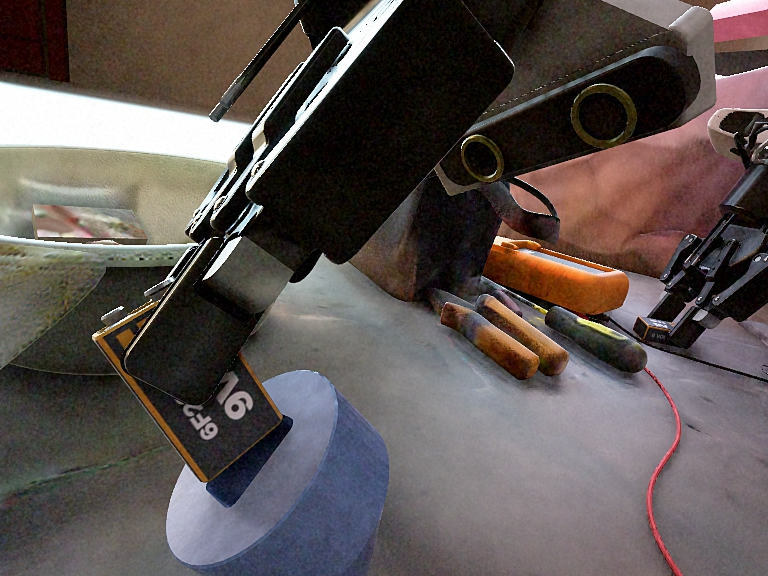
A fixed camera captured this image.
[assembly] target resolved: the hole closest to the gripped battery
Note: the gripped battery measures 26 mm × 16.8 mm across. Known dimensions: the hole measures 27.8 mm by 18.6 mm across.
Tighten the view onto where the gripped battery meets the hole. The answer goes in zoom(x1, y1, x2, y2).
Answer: zoom(0, 216, 360, 576)
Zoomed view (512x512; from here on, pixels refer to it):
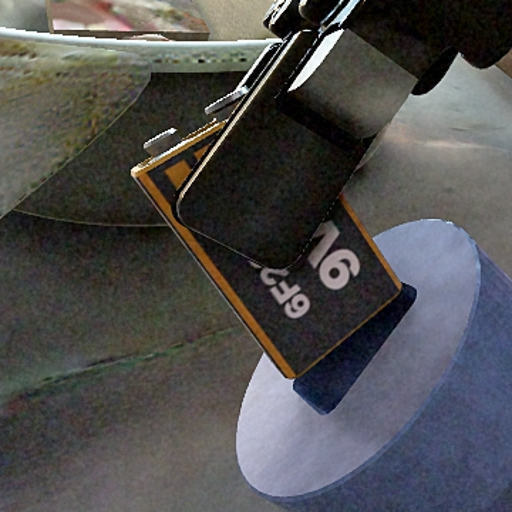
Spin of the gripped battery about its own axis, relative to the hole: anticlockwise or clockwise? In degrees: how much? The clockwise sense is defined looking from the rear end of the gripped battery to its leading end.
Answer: 3 degrees clockwise
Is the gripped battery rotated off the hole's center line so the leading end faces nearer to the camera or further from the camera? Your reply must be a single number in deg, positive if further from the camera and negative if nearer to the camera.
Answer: -8
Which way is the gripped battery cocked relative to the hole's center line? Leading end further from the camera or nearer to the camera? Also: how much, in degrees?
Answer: 8 degrees nearer
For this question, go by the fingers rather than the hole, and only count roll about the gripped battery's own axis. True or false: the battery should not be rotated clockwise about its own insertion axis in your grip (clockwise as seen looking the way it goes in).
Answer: False
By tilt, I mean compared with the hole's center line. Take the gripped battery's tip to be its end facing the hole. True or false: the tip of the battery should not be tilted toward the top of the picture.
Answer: False
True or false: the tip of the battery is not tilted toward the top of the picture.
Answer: True
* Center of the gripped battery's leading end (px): (338, 324)
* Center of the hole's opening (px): (354, 338)
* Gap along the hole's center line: 5 mm
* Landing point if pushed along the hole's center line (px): (356, 338)
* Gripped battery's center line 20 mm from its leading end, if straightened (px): (264, 264)
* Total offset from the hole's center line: 1 mm
